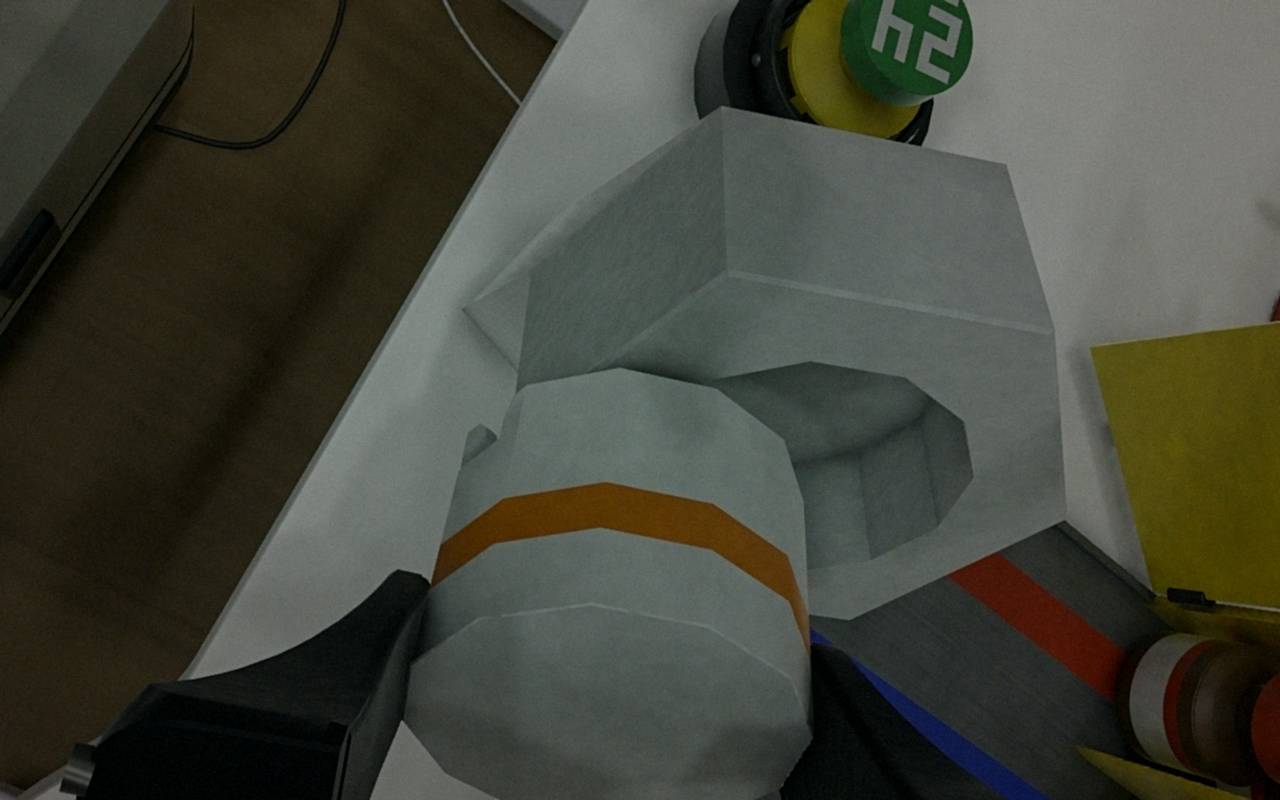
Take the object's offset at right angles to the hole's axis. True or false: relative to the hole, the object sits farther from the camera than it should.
False

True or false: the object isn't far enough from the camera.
True

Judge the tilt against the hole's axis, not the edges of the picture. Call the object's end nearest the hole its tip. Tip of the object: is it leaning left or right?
Right.

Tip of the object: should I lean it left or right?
Left.

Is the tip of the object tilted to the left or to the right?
The tip is tilted to the right.

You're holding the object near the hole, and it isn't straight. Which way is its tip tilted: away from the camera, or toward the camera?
away

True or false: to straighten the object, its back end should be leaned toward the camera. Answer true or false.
false

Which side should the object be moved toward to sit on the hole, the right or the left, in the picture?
right

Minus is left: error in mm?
-32.1 mm
